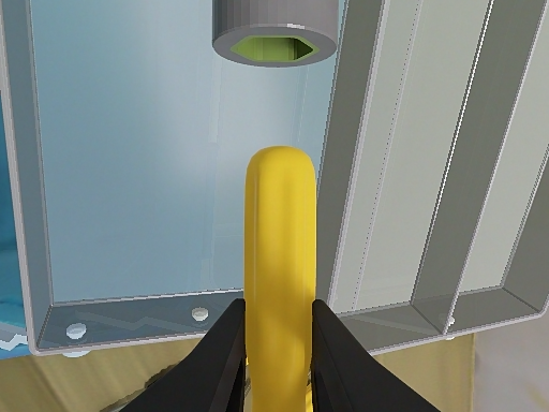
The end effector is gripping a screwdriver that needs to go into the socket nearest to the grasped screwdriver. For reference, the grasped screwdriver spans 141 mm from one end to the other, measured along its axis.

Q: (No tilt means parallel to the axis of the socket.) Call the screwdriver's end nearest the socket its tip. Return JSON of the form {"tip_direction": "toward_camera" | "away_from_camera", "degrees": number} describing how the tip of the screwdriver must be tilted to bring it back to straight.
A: {"tip_direction": "toward_camera", "degrees": 3}
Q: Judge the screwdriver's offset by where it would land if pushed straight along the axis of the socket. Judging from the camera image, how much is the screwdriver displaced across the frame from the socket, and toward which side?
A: 1.8 mm toward the right
